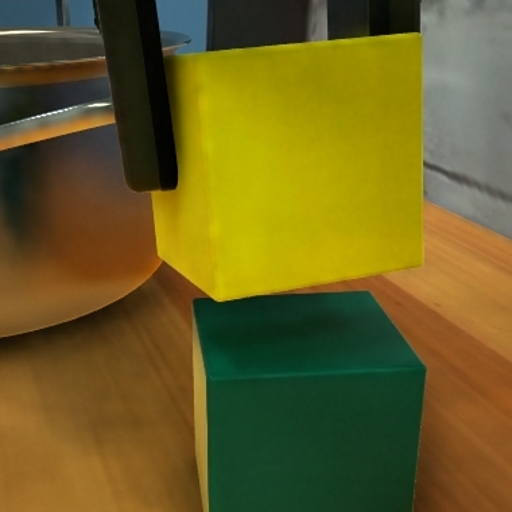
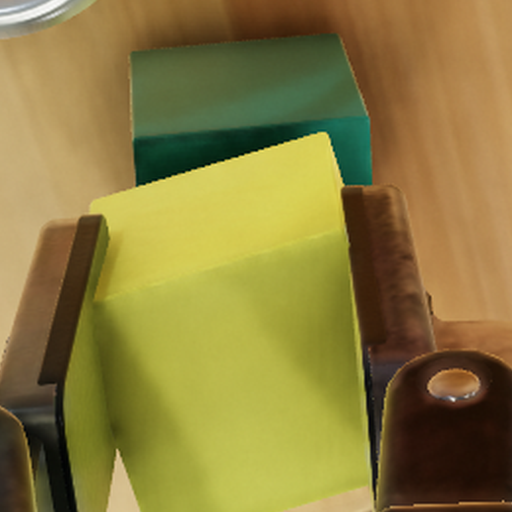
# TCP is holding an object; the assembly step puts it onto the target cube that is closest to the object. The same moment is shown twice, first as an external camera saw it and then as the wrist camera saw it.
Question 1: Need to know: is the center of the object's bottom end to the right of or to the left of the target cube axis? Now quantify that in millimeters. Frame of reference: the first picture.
left, 2.7 mm
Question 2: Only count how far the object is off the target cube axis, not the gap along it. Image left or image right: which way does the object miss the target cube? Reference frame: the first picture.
Image left
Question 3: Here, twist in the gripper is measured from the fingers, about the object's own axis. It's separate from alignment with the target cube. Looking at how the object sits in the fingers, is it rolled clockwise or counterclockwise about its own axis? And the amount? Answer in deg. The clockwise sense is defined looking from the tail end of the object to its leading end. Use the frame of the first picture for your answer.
counterclockwise, 11.1°
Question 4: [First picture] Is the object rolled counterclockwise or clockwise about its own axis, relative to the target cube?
counterclockwise
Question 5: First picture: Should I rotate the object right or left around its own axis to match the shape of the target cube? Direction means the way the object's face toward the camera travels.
left
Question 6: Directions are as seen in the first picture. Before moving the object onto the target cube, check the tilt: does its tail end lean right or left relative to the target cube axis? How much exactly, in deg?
left, 4.4°
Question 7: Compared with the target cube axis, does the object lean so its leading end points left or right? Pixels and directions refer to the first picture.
right
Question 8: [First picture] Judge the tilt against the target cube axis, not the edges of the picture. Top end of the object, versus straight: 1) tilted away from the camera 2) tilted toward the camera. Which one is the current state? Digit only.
1
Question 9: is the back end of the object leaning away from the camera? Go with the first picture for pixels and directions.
yes
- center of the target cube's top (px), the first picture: [297, 328]
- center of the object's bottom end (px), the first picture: [280, 262]
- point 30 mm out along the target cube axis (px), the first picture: [304, 119]
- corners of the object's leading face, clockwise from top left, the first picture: [157, 257], [329, 231], [425, 267], [215, 304]
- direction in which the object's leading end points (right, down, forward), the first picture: [0.09, 0.95, 0.31]
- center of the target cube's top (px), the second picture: [258, 234]
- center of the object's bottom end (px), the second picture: [243, 272]
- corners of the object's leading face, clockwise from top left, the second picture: [89, 199], [326, 128], [392, 343], [163, 412]
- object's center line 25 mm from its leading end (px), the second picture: [246, 373]
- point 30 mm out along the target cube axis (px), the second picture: [283, 367]
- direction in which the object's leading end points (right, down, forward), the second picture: [-0.08, -0.22, 0.97]
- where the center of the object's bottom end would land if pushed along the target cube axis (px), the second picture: [237, 232]
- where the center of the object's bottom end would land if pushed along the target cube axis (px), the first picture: [279, 327]
